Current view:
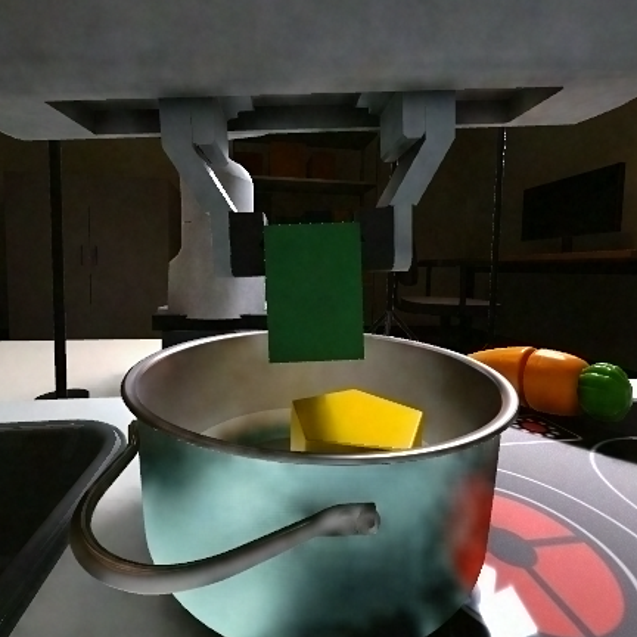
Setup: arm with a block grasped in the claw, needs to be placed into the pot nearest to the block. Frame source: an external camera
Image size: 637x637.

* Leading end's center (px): (312, 347)
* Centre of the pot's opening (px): (313, 360)
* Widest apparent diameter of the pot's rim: 371 px
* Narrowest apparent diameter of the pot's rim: 118 px
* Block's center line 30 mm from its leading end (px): (308, 256)
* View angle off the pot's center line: 74°
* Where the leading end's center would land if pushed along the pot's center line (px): (311, 367)
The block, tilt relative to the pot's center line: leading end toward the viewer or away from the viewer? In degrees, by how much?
Toward, 1°
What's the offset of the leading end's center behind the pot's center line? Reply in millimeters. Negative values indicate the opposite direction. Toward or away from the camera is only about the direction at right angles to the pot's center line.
-7.4
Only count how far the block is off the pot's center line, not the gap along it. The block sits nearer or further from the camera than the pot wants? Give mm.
Nearer, 7.4 mm.
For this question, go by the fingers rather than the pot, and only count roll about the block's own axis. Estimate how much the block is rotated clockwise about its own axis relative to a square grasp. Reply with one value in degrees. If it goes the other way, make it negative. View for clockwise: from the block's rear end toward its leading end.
0
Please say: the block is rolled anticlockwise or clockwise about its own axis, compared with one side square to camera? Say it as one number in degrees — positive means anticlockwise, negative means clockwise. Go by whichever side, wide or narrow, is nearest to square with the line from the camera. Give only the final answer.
4
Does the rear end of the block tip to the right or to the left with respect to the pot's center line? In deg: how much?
Left, 3°
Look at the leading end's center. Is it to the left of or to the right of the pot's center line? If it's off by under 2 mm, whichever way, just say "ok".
ok
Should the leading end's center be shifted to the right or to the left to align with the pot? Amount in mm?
Right, 0.7 mm
